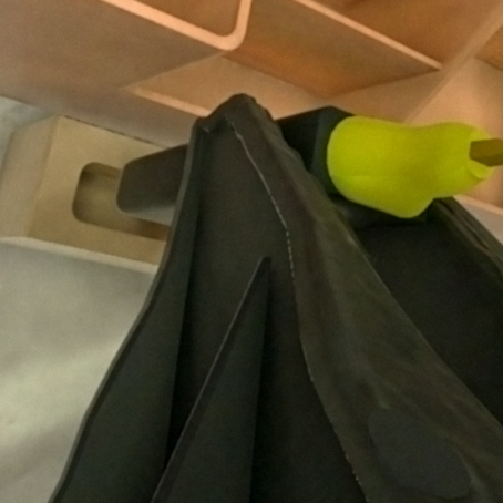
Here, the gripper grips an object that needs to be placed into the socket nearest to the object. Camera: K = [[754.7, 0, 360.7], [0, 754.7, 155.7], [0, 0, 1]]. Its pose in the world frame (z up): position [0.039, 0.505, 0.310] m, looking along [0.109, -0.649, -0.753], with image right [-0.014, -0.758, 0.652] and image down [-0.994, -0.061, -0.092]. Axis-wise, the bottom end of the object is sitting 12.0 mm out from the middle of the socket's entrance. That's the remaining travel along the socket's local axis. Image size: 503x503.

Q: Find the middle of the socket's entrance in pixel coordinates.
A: (131, 203)

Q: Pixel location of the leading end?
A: (165, 198)

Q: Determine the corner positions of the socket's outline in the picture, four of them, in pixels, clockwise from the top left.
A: (83, 158), (189, 188), (176, 245), (67, 219)

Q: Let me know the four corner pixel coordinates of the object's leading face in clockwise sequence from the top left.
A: (121, 158), (216, 186), (206, 235), (108, 211)

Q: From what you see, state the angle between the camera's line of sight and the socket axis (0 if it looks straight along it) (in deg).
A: 24 degrees

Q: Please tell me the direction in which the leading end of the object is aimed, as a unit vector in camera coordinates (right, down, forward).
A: [-0.65, 0.11, 0.75]

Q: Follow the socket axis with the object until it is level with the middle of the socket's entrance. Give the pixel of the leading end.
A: (142, 200)

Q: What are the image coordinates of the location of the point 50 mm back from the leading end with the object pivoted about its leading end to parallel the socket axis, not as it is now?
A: (293, 184)

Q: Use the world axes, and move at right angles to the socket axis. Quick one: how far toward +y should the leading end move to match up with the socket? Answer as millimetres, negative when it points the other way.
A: 2.7

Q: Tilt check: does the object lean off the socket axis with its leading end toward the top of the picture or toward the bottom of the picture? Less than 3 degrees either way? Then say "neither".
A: neither

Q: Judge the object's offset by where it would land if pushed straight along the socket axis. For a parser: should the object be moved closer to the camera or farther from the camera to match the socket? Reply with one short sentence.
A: It should be moved closer to the camera.

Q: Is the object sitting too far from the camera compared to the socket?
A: Yes

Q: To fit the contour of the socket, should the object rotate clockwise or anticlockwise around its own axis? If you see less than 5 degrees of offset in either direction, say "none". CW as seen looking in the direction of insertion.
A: none

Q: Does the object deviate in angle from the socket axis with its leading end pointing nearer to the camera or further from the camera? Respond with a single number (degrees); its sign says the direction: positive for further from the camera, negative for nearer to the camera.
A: 0

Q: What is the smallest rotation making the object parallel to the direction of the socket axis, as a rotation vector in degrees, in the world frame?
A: [0, -1, 0]

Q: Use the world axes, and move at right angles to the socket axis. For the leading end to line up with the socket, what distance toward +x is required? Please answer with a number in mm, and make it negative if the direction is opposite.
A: -0.7

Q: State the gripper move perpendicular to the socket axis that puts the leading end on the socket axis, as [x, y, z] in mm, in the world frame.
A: [-0.7, 2.7, 0.0]

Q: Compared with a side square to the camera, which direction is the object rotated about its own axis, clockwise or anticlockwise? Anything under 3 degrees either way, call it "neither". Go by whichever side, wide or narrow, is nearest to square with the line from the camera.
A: Clockwise

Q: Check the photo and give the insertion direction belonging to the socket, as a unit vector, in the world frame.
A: [0.00, 0.00, -1.00]

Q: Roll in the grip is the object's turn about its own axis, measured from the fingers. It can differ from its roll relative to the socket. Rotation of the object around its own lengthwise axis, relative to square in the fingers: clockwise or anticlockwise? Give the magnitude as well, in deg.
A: Clockwise, 1 degree

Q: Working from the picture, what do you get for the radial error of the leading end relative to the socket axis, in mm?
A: 2.8 mm
